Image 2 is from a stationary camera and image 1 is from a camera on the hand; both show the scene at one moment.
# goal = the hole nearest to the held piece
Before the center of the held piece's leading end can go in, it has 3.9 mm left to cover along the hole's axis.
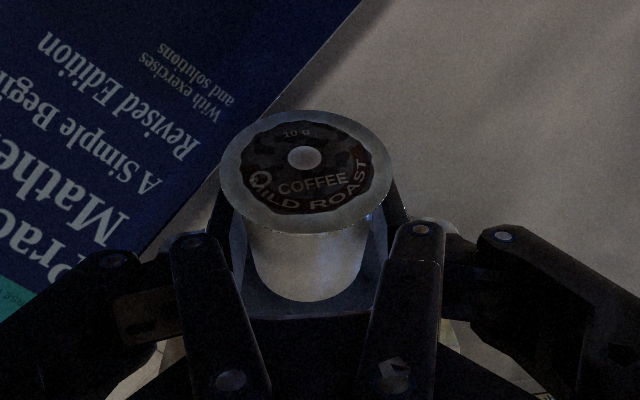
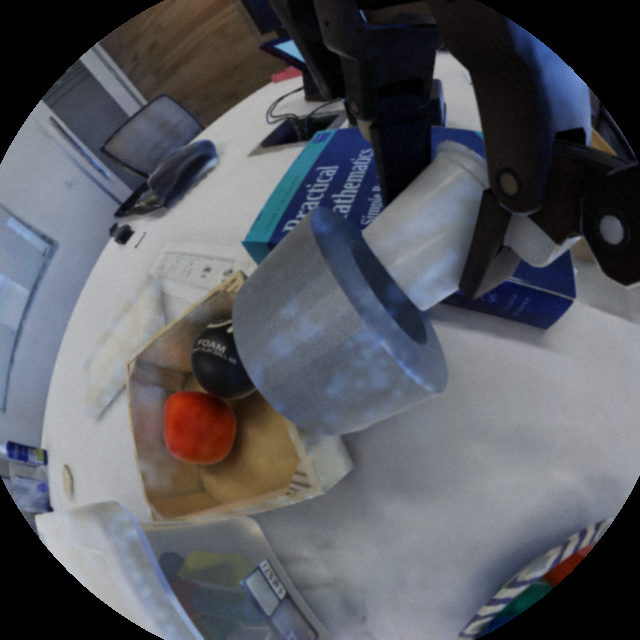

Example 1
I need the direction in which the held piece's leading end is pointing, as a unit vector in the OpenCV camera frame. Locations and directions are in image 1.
[0.00, 0.66, 0.75]
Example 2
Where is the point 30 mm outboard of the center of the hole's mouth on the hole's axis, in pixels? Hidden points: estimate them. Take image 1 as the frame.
[330, 210]
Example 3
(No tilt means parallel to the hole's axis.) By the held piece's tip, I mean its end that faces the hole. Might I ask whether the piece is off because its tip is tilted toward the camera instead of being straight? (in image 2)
Yes
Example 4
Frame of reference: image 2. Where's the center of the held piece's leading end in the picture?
[393, 271]
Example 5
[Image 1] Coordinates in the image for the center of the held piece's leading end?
[308, 257]
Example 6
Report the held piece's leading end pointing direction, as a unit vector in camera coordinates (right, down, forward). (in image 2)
[-0.70, 0.57, 0.44]
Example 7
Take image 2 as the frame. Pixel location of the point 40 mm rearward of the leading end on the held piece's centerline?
[473, 206]
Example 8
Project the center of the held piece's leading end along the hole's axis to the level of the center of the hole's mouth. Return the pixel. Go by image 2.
[385, 277]
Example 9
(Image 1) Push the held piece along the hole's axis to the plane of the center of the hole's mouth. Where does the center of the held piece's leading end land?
[307, 263]
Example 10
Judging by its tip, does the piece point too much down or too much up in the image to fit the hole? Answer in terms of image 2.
down
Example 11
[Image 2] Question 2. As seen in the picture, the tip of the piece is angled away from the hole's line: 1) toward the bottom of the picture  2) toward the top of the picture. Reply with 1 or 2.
1
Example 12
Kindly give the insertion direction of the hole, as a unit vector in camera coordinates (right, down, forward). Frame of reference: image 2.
[-0.69, 0.52, 0.50]
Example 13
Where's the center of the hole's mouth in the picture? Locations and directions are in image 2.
[392, 289]
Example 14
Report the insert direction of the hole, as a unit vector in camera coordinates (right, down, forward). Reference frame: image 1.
[-0.06, 0.63, 0.77]
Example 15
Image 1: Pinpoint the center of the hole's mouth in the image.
[324, 262]
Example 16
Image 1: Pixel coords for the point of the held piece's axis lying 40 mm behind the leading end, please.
[306, 178]
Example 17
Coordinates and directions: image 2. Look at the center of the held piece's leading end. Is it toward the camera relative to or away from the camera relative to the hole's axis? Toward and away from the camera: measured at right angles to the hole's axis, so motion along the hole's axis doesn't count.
Away
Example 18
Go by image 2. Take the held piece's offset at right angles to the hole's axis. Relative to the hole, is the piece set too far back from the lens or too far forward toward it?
Too far back from the lens, 2.6 mm.
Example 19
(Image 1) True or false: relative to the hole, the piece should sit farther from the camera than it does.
True
